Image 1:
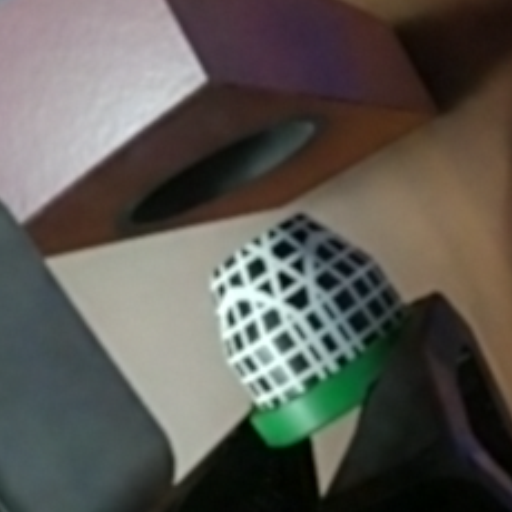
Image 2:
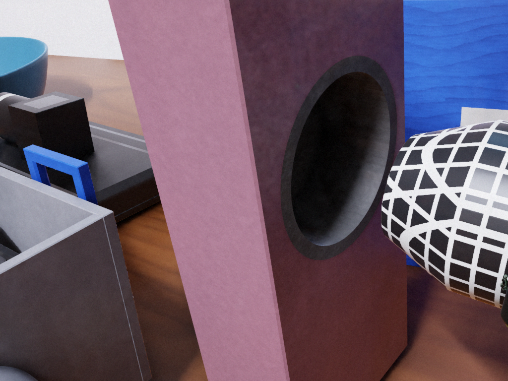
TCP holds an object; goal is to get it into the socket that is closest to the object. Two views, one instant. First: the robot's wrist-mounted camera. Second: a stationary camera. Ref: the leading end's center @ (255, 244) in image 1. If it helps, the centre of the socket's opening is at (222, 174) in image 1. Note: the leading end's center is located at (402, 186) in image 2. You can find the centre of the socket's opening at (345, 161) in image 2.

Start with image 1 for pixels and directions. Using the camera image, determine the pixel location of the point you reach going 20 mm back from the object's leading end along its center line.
(308, 320)
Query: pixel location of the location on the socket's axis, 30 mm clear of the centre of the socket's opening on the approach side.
(286, 298)
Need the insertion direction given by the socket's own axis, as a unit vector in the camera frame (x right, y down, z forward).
[-0.46, -0.89, 0.01]
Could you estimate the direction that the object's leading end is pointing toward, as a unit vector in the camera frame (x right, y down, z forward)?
[-0.57, -0.82, -0.02]
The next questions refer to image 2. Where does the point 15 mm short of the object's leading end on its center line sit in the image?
(467, 204)
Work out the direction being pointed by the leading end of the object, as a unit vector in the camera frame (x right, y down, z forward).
[-0.82, -0.26, 0.50]
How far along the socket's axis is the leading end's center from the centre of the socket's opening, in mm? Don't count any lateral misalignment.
16.6 mm
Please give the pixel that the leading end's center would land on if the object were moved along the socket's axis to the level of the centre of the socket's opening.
(342, 170)
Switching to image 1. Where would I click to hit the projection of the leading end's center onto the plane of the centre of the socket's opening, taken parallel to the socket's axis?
(221, 177)
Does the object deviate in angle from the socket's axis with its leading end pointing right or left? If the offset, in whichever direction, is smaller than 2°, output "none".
left
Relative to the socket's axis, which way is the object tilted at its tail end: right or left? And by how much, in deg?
7.5° right
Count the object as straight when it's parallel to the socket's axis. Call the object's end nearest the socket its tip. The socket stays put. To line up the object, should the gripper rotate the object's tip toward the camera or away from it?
Rotate the tip 1.7° away from the camera.
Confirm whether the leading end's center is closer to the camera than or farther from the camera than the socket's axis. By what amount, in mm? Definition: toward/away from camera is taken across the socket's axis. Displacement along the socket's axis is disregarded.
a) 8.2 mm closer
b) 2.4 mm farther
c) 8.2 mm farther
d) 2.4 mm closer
b
